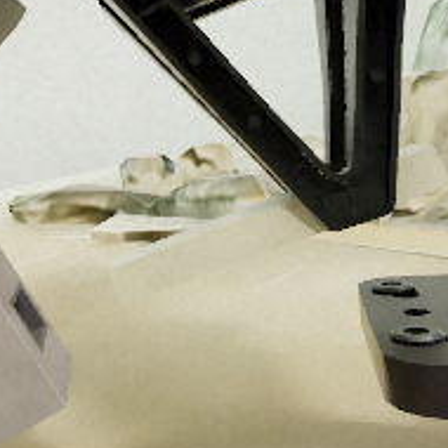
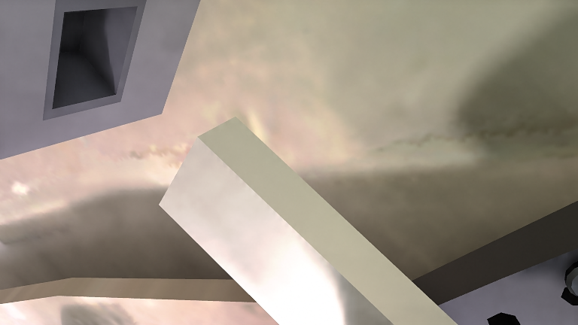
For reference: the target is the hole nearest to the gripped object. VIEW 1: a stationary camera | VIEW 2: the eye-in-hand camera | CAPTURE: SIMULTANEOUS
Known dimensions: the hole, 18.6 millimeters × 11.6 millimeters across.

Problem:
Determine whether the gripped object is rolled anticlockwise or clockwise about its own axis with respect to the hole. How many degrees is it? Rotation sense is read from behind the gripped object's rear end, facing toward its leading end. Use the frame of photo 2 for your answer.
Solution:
Clockwise, 4 degrees

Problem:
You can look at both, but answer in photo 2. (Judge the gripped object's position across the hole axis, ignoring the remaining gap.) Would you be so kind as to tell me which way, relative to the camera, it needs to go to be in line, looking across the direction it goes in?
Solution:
Toward the camera

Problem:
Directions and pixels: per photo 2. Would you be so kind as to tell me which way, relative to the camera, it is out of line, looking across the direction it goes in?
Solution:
Away from the camera

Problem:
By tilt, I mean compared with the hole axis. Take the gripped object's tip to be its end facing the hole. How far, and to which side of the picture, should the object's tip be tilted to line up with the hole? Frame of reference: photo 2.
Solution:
6° to the right

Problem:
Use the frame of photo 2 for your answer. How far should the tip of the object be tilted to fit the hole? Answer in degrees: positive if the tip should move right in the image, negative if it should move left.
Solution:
+6°

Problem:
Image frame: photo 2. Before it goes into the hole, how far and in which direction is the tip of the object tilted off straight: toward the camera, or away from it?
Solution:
9° toward the camera

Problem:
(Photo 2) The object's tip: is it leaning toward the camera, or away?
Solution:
toward
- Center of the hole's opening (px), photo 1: (30,315)
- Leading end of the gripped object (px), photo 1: (115,281)
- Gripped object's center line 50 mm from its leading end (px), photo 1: (318,205)
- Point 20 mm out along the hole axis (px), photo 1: (96,274)
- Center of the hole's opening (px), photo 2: (93,59)
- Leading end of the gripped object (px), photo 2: (196,161)
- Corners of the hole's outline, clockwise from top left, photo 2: (64,12), (137,6), (116,94), (52,109)
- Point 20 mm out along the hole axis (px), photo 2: (167,146)
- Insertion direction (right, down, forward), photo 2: [-0.65, -0.70, 0.27]
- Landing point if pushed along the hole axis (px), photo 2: (112,63)
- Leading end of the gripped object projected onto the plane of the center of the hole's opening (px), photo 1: (37,328)

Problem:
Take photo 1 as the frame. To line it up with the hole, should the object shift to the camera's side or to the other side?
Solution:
the other side

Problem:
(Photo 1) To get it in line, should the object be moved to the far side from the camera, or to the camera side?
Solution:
To the far side from the camera, 0.8 mm.
